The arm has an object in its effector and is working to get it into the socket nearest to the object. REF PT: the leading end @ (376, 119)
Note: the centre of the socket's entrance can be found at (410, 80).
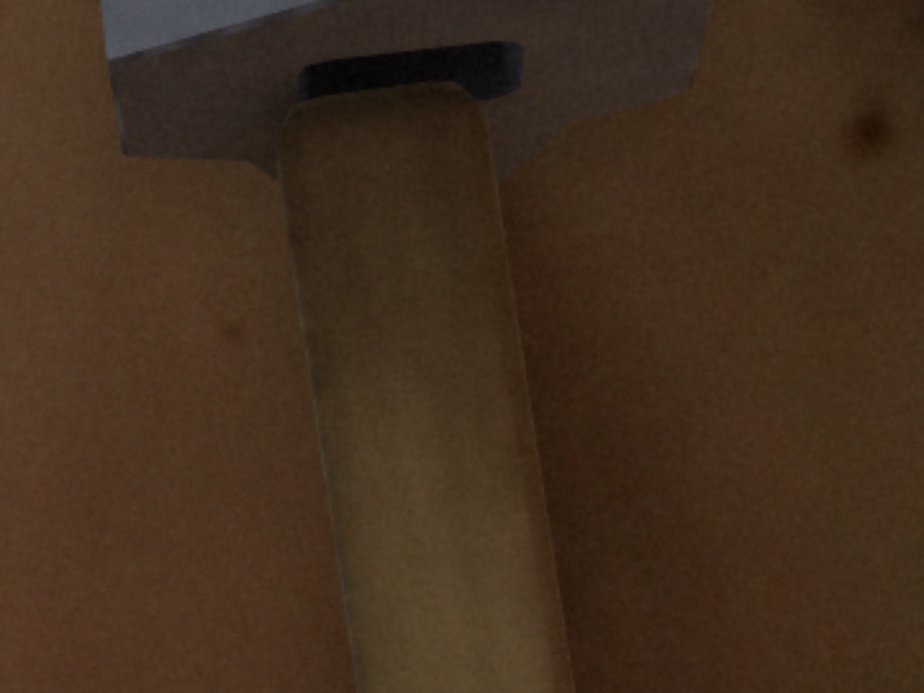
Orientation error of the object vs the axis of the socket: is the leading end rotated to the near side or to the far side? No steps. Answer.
Far side
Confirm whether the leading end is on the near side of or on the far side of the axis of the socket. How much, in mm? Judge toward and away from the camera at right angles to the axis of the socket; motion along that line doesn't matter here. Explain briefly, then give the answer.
Leading end at (376, 119), socket at (410, 80)
Gap along the axis ≈ 1.8 mm
Pushed straight in, it lands at (374, 101)
Its miss has a component of 16.3 px to the far side
Scale that way ≈ 2.91 px/mm
Offset = 16.3 / 2.91 = 5.6 mm
Answer: 5.6 mm to the far side
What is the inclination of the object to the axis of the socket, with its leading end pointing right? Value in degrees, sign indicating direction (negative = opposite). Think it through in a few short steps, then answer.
Leading end at (376, 119)
50 mm back along its center line: (457, 636)
If it were straight, that would be at (444, 652)
The difference has a component of 15.0 px right
At about 11.21 px/mm, that's 15.0 / 11.21 = 1.3 mm
Its back end leans asin(1.3 / 50) = 1° that way, so its leading end points left
Answer: -1
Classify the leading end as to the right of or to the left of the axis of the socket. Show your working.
Leading end at (376, 119), socket at (410, 80)
Gap along the axis ≈ 1.8 mm
Pushed straight in, it lands at (374, 101)
Its miss has a component of 38.8 px left
Scale that way ≈ 10.85 px/mm
Offset = 38.8 / 10.85 = 3.6 mm
Answer: Left
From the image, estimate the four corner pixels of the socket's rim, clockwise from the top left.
(297, 63), (527, 37), (519, 95), (299, 121)
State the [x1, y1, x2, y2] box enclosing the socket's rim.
[297, 37, 527, 121]
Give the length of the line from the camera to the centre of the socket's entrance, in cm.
45.1 cm
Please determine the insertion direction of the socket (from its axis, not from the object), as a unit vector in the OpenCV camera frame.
[-0.12, -0.95, 0.28]
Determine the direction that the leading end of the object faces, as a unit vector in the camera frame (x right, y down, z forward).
[-0.14, -0.91, 0.39]
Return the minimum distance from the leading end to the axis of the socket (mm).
6.6
